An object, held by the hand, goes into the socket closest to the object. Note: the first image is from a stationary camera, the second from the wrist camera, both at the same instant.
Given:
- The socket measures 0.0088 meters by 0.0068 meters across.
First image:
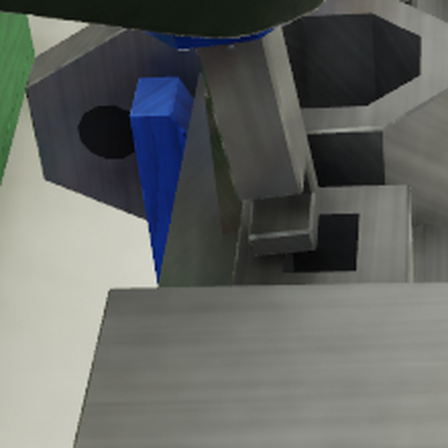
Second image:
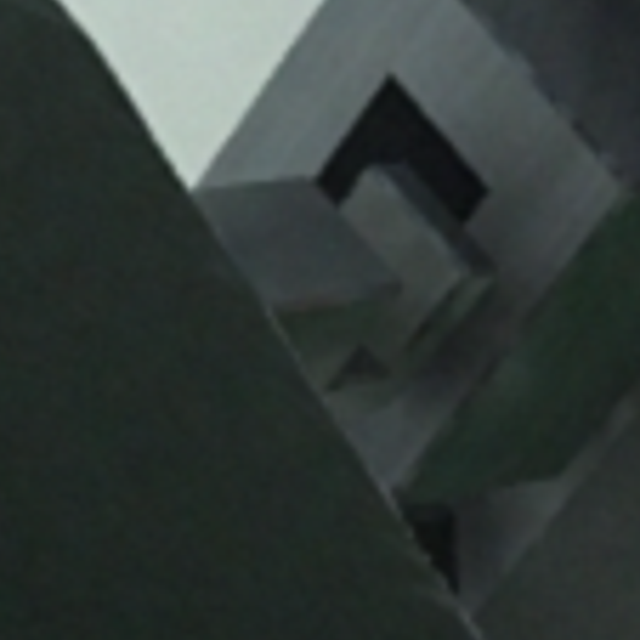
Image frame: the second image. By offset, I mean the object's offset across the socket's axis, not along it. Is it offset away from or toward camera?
Toward
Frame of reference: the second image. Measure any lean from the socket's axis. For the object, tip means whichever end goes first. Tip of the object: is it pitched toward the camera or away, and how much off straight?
Away, 7°
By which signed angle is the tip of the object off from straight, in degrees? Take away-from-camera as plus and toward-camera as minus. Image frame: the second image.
+7°
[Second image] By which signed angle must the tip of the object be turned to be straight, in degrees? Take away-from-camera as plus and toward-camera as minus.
-7°
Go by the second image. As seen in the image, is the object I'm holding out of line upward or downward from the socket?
downward
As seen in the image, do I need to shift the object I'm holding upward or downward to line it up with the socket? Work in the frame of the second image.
upward
